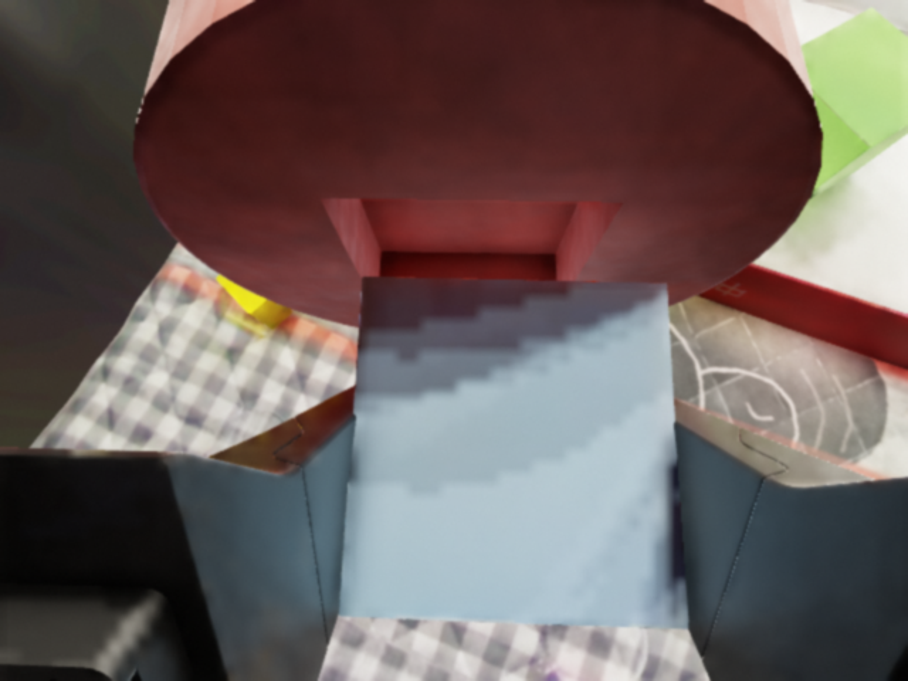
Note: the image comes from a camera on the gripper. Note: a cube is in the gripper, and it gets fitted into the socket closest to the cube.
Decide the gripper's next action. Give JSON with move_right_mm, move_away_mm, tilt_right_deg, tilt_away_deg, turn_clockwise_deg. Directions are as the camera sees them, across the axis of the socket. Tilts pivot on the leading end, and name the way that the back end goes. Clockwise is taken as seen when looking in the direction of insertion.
{"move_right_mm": -8.3, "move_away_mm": -2.8, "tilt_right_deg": 1, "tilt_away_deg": -6, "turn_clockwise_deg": 0}

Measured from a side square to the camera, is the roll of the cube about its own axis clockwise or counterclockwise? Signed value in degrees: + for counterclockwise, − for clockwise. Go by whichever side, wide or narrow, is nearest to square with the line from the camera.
-5

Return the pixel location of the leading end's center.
(499, 314)

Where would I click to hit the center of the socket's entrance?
(467, 267)

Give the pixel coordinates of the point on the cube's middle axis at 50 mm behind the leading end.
(497, 517)

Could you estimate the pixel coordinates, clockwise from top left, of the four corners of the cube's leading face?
(358, 275), (669, 281), (582, 337), (401, 333)

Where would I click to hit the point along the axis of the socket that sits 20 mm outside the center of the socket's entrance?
(466, 340)

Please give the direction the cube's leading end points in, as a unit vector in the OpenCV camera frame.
[0.03, -0.99, 0.17]

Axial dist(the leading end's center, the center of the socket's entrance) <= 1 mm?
No

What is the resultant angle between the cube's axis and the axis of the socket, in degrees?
6°
